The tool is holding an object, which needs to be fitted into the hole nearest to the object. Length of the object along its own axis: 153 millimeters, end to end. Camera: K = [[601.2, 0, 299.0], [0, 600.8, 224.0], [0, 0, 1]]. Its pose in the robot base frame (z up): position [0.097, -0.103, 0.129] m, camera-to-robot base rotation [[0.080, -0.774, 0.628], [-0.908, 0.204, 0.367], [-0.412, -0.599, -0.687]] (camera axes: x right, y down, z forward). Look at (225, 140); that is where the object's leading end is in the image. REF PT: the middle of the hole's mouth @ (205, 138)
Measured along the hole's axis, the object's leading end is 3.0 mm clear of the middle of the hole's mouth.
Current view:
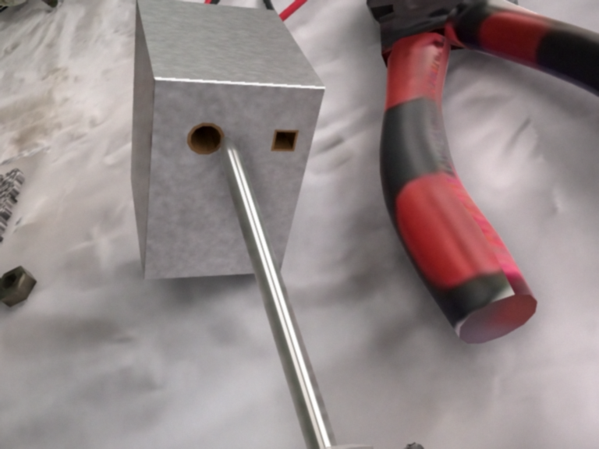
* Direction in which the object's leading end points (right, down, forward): [-0.28, -0.75, 0.59]
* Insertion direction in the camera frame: [-0.27, -0.64, 0.72]
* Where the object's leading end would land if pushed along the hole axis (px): (223, 133)
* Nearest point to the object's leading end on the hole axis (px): (207, 145)
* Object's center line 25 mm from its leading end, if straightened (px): (248, 206)

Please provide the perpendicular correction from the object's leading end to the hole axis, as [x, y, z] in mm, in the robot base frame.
[-1.6, 3.8, 1.1]

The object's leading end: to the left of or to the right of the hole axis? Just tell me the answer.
Right

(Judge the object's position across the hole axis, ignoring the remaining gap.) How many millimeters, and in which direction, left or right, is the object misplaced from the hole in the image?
4 mm, right

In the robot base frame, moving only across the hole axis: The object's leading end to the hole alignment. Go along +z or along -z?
+z

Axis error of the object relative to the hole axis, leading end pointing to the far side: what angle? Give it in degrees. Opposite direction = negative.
-9.8

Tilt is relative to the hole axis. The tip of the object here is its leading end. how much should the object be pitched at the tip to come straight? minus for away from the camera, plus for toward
-9.8°

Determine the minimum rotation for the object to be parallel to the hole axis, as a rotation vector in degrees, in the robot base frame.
[-4, 9, 3]

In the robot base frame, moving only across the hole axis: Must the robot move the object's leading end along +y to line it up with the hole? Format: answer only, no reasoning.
Yes
